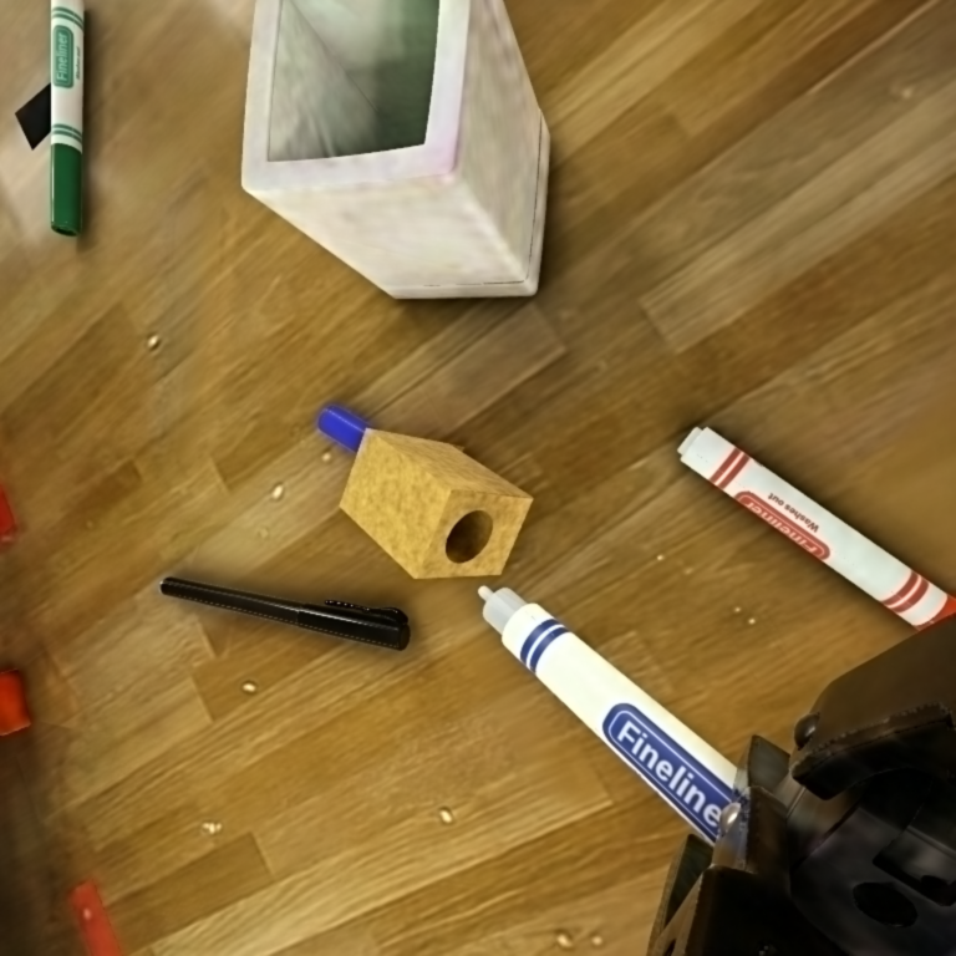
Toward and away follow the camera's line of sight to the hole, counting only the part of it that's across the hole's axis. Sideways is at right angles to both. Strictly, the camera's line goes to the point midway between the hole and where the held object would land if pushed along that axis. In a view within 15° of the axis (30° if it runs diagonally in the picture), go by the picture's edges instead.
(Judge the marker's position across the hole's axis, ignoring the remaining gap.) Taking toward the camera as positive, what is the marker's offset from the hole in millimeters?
4.3 mm
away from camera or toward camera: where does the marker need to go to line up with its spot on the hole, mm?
away from camera, 4.3 mm
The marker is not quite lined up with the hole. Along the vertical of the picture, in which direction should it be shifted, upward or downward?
Upward
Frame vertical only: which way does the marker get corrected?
Toward the top
